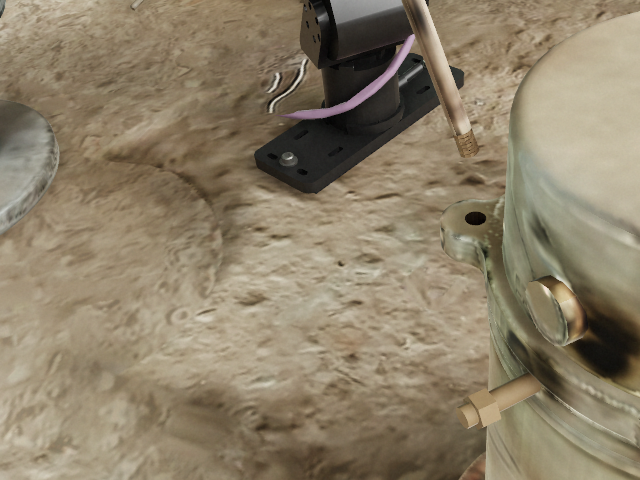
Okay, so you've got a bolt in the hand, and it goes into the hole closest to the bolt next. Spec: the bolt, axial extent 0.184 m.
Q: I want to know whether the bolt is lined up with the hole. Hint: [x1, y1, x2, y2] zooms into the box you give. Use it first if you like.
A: [350, 0, 610, 260]
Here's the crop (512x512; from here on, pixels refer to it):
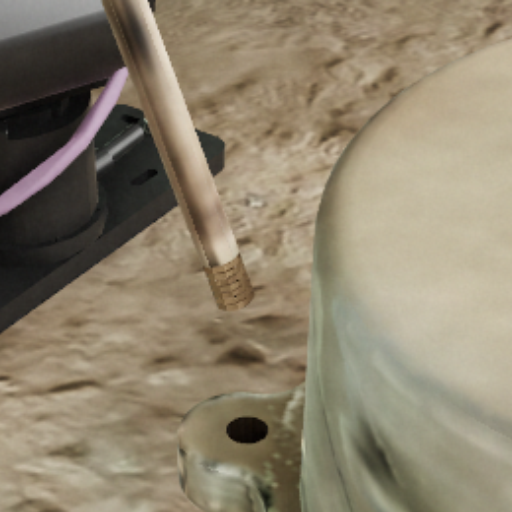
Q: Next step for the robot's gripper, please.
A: Tilt the bolt's back end 18 degrees right and 6 degrees closer to the camera, pivoting on its leading end. Move the bolt 1.6 mm right and 0.8 mm closer to the camera. Then push it straight in.
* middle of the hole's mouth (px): (247, 430)
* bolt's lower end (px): (236, 302)
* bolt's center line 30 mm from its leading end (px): (162, 104)
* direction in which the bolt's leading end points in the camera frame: [0.40, 0.77, 0.50]
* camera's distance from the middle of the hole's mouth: 23.4 cm
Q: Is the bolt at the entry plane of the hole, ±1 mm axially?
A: no
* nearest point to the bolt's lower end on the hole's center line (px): (248, 305)
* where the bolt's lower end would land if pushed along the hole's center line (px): (236, 426)
